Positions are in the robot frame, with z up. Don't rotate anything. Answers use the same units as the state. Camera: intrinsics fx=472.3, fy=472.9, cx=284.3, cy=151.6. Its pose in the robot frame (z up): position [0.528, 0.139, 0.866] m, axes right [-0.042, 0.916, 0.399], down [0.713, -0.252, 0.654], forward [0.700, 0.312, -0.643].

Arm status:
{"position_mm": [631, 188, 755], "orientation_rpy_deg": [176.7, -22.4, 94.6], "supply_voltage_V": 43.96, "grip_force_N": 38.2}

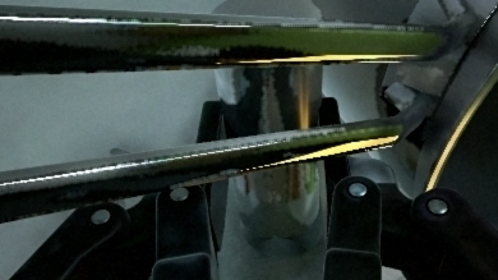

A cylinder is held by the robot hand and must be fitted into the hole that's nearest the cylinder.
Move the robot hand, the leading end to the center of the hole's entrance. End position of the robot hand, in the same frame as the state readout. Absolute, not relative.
[636, 188, 759]
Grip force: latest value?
38.2 N
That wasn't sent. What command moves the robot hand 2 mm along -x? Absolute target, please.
[629, 188, 755]
